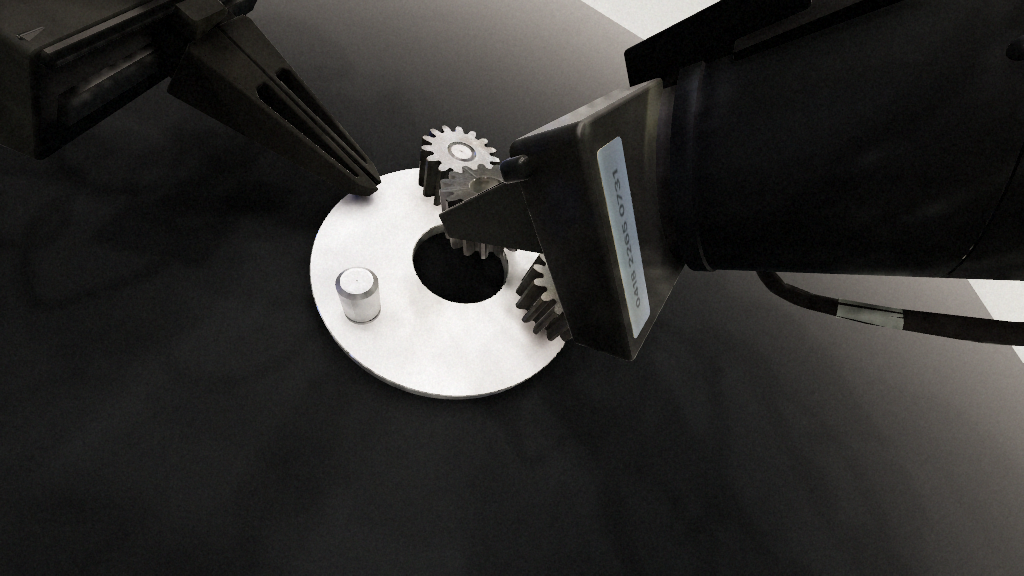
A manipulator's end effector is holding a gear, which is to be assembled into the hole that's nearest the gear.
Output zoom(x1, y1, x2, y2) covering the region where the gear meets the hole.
zoom(400, 140, 610, 350)
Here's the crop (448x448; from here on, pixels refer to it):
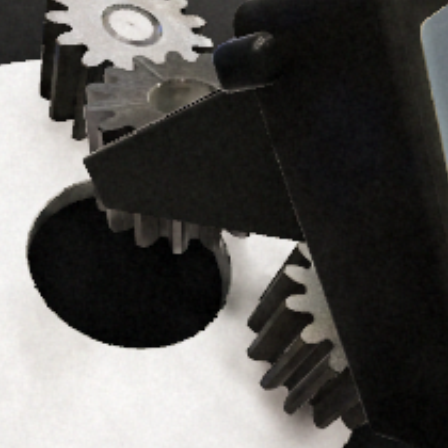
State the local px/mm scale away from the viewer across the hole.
3.3
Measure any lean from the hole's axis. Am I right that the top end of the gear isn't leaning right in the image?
Yes
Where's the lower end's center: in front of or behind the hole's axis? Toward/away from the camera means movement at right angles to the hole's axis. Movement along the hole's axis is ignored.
Behind
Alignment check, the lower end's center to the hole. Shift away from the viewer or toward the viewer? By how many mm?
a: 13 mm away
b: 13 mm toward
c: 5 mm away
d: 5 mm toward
b
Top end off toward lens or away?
away
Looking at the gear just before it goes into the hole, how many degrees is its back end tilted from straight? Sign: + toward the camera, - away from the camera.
-9°
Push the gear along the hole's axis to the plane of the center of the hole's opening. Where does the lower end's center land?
(172, 226)
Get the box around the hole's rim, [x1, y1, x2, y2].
[27, 177, 230, 348]
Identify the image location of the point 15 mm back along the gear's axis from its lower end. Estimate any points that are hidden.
(184, 142)
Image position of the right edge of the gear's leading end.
(270, 207)
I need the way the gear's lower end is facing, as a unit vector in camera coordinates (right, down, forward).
[-0.06, 0.67, 0.74]
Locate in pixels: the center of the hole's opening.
(133, 256)
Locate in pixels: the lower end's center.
(184, 195)
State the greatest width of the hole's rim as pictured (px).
207
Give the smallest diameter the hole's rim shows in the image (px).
166
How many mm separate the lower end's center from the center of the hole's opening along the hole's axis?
13 mm
